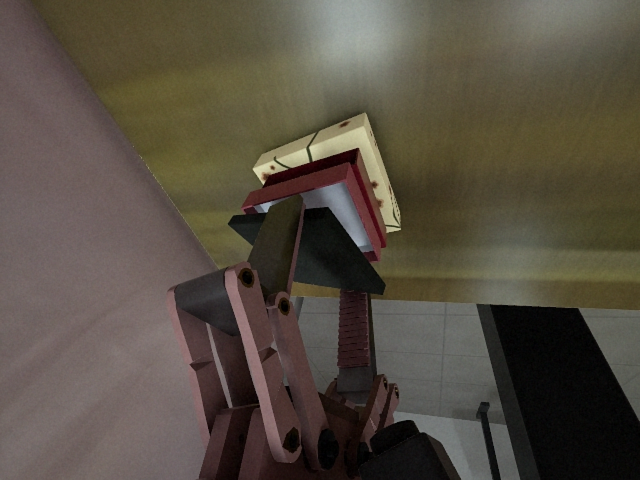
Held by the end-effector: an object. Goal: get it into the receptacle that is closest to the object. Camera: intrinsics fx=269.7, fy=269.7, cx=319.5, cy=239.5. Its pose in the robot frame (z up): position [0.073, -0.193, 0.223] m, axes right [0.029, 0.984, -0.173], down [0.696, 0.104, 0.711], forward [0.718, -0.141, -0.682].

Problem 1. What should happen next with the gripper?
Tilt the object's tail end 9.6 deg right and 16.1 deg closer to the camera, pivoting on its leading end. Turn it 5.4 deg clockwise, as seen from its tail end. Shift the object 17 mm farther from the camera. Then slide it straight in.

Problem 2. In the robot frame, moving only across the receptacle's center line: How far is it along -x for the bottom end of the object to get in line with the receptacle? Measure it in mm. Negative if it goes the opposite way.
-17

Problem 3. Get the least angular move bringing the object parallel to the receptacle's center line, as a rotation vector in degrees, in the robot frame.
[-13, -13, 0]

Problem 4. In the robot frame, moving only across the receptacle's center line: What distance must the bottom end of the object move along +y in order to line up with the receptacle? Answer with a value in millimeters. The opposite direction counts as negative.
-4

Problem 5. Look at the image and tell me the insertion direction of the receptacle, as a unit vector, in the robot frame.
[0.00, 0.00, -1.00]

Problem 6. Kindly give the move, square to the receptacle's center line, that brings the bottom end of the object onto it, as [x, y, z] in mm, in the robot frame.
[16.8, -4.0, 0.0]
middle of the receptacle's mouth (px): [312, 235]
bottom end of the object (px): [309, 249]
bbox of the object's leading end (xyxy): [233, 205, 386, 284]
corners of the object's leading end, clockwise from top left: [233, 214], [328, 205], [386, 284], [298, 274]
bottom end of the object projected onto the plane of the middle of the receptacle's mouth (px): [317, 220]
